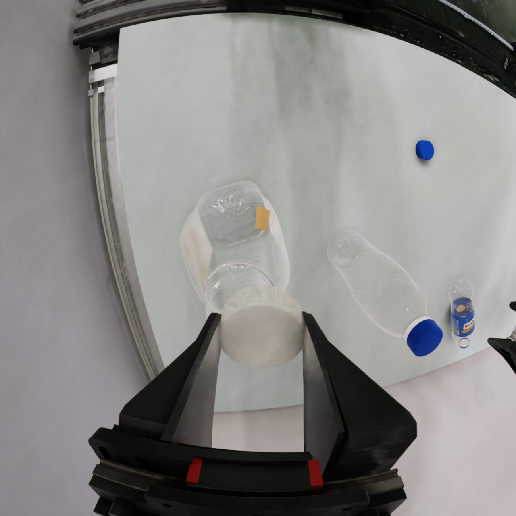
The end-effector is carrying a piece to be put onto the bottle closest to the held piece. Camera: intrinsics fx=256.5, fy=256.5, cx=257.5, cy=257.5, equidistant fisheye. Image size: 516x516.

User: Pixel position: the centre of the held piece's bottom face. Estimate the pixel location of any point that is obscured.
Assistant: (261, 320)
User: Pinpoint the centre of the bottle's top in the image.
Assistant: (240, 312)
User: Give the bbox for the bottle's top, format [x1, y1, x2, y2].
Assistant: [206, 282, 274, 337]
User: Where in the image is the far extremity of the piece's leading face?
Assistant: (265, 350)
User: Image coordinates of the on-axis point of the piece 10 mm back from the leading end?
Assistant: (261, 332)
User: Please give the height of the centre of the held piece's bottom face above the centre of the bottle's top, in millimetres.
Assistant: 5.7
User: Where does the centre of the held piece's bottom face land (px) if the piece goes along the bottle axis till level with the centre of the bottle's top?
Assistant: (260, 314)
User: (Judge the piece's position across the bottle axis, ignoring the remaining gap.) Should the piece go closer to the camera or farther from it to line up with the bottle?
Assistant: Closer
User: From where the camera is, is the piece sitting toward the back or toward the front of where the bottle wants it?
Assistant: back
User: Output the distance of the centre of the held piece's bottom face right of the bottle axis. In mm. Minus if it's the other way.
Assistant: 10.8
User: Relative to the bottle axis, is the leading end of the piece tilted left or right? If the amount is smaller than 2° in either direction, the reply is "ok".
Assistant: right
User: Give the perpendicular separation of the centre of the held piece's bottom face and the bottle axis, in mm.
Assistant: 11.2
